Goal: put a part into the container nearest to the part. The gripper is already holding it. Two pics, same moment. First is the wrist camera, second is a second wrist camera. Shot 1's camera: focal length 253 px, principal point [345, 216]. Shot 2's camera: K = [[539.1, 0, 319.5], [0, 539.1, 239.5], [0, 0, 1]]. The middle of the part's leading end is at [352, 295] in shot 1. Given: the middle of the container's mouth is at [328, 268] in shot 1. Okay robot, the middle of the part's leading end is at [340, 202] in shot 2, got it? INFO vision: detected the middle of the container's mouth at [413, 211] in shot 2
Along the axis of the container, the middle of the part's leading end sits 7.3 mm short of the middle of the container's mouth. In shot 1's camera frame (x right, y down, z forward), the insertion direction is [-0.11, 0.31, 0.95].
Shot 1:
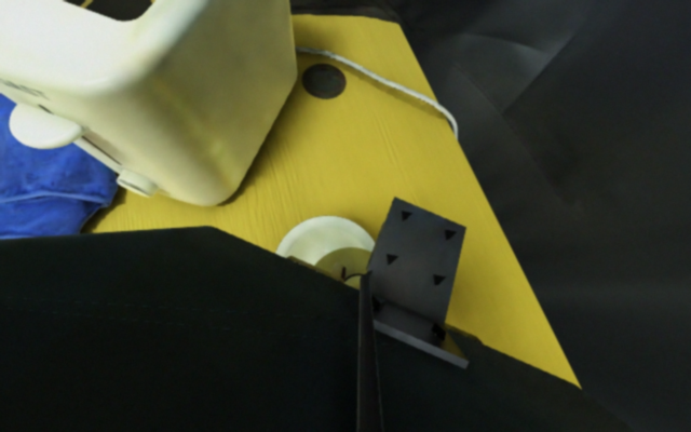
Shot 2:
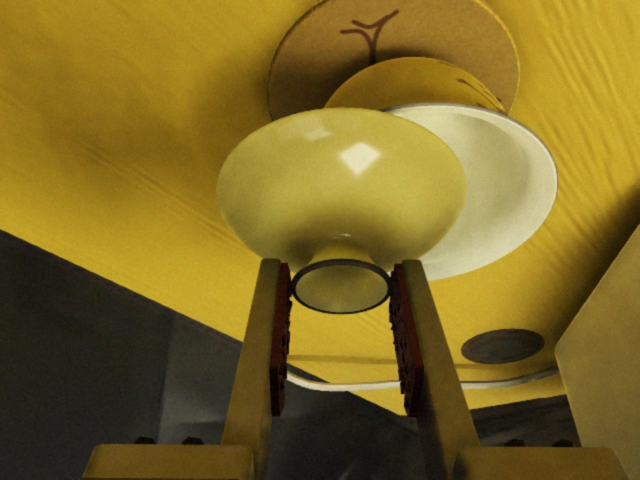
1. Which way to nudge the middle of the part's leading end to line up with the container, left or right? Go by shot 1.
left

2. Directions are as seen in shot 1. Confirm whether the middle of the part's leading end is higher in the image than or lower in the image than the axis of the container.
lower

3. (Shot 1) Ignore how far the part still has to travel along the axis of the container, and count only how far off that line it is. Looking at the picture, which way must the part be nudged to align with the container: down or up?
Up
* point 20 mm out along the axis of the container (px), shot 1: [330, 265]
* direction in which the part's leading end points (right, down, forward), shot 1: [-0.12, 0.31, 0.94]
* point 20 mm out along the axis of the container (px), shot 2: [420, 261]
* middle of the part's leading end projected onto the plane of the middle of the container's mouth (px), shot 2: [340, 184]
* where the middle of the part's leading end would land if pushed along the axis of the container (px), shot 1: [351, 295]
